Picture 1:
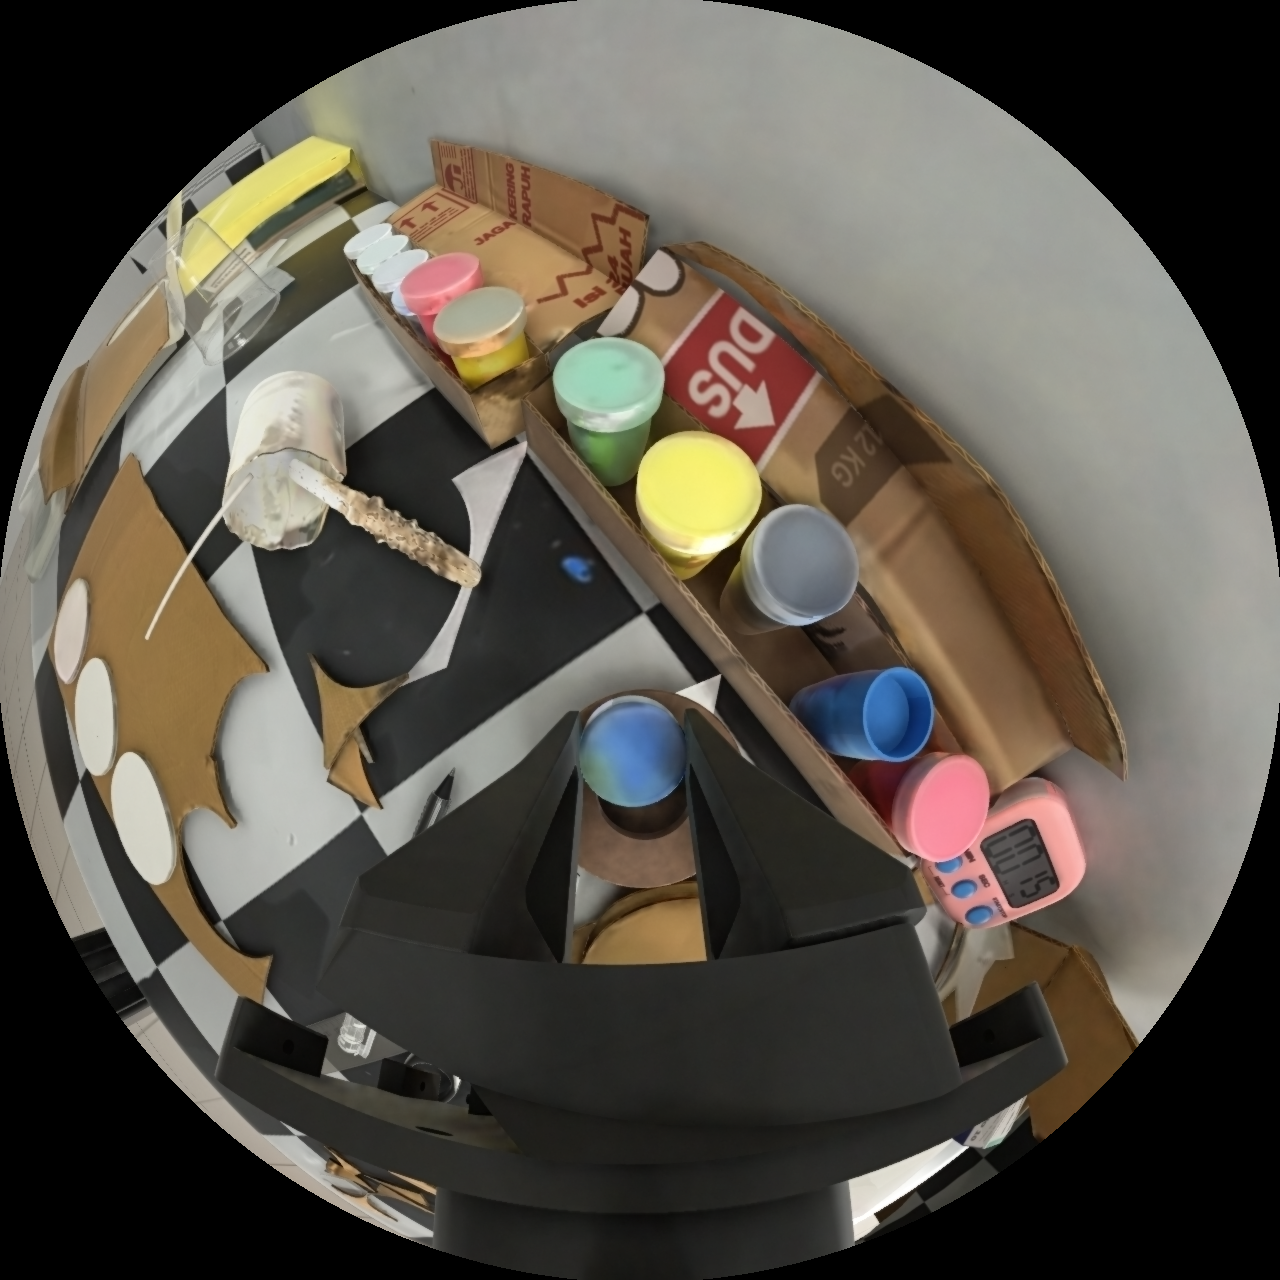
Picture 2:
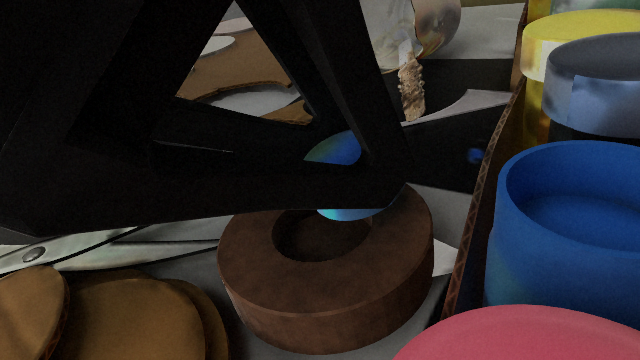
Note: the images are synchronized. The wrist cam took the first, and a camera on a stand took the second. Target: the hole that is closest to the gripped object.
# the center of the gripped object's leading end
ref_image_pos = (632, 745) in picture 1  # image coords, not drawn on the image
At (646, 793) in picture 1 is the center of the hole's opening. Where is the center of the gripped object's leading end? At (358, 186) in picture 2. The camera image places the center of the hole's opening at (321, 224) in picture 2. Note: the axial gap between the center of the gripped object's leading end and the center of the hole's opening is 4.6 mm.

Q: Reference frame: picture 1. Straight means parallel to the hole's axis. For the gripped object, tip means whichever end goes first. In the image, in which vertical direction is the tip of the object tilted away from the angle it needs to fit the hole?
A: Up
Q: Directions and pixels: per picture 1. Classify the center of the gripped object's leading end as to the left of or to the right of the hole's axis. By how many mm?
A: 4.3 mm left
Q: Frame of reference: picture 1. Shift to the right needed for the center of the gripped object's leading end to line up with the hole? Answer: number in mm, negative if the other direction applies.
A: 4.3
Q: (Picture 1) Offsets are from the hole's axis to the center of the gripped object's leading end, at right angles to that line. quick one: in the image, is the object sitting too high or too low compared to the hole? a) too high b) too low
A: a
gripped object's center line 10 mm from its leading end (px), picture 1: (633, 754)
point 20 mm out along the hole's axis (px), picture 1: (651, 807)
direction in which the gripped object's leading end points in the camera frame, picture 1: [-0.05, -0.01, 1.00]
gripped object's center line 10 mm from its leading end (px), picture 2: (348, 160)
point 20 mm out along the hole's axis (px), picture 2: (306, 166)
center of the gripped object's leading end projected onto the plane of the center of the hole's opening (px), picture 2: (360, 199)
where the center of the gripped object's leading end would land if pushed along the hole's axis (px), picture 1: (631, 744)
